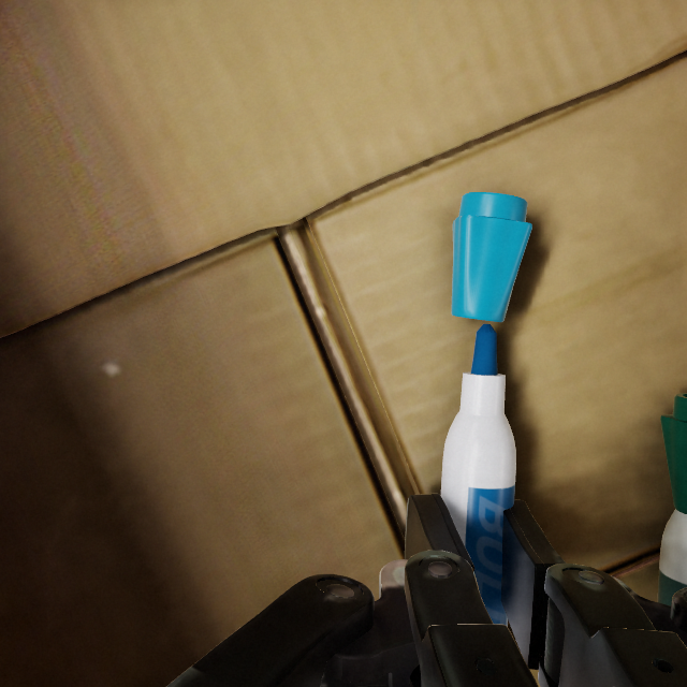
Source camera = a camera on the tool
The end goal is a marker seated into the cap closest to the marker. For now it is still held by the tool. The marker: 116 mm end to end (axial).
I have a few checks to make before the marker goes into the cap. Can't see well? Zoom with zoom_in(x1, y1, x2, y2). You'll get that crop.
zoom_in(400, 290, 570, 460)
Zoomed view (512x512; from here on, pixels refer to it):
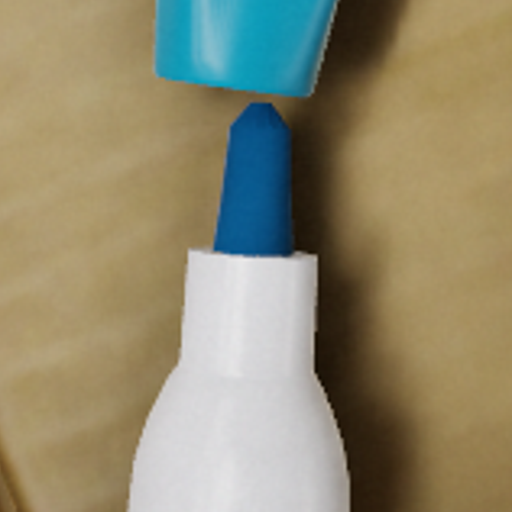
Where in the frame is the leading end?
(261, 102)
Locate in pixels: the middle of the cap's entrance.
(232, 87)
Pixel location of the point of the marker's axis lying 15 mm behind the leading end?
(250, 290)
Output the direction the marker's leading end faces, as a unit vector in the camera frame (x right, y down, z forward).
[0.05, -1.00, -0.05]
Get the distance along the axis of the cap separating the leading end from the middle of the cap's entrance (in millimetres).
0.9
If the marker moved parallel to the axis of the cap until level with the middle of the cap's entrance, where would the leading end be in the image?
(262, 91)
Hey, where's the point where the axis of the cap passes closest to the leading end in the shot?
(230, 98)
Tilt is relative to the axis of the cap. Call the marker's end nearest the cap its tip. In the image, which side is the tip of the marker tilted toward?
Left
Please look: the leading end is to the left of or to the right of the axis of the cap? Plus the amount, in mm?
2.4 mm right
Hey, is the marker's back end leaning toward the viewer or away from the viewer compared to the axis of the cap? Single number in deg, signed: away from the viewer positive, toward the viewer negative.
-1
